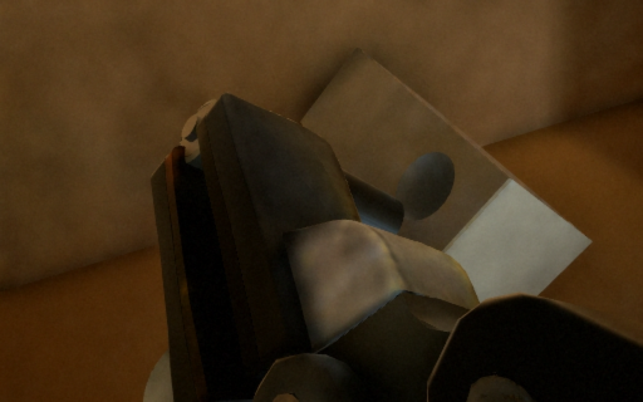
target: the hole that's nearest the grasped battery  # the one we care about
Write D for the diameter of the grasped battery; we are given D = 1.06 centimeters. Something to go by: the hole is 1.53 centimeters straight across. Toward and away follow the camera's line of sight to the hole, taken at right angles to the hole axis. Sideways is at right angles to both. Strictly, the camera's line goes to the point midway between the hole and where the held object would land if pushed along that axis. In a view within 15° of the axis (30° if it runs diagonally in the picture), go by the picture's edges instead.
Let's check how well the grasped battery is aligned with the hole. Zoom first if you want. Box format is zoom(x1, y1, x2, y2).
zoom(230, 70, 550, 390)
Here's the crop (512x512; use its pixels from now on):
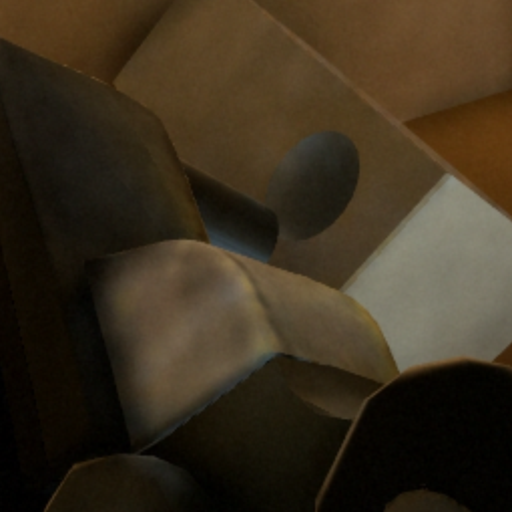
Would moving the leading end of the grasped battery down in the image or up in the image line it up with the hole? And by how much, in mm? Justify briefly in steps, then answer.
Leading end at (247, 244), hole at (310, 185)
Gap along the axis ≈ 6.7 mm
Pushed straight in, it lands at (282, 263)
Its miss has a component of 81.3 px down in the image
Scale that way ≈ 7.92 px/mm
Offset = 81.3 / 7.92 = 10.3 mm
So: up, 10.3 mm
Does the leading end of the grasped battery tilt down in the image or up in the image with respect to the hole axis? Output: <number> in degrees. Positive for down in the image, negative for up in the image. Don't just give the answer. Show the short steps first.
Leading end at (247, 244)
10 mm back along its center line: (191, 216)
If it were straight, that would be at (189, 212)
The difference has a component of 2.1 px down in the image
At about 8.72 px/mm, that's 2.1 / 8.72 = 0.2 mm
Its tail end leans asin(0.2 / 10) = 1° that way, so its leading end points up in the image
So: -1
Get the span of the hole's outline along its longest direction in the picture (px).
122 px
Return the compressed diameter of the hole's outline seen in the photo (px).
81 px
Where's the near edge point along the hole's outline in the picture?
(348, 205)
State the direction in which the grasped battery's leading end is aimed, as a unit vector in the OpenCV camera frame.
[0.71, 0.34, 0.62]
